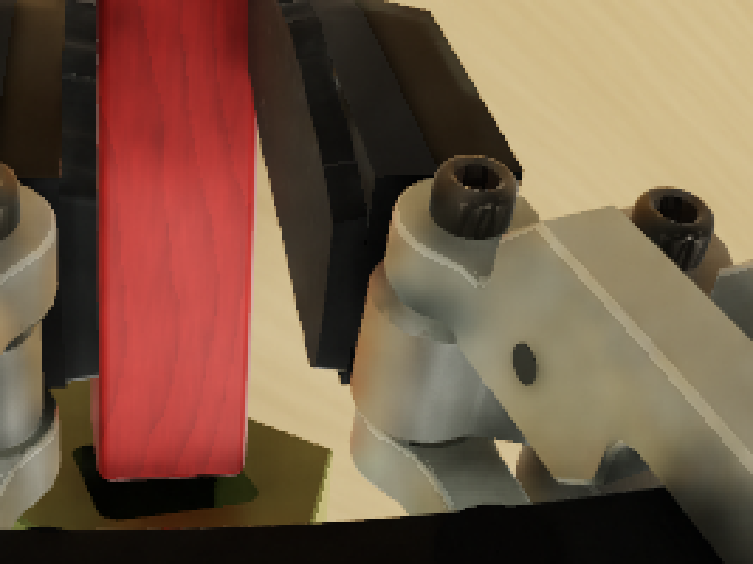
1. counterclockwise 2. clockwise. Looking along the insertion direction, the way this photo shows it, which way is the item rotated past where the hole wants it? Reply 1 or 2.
2
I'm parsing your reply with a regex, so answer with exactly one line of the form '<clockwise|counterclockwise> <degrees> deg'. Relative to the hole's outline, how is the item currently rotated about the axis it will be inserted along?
clockwise 9.4 deg
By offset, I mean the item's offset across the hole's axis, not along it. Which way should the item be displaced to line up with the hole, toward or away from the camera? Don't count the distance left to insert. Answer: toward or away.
toward
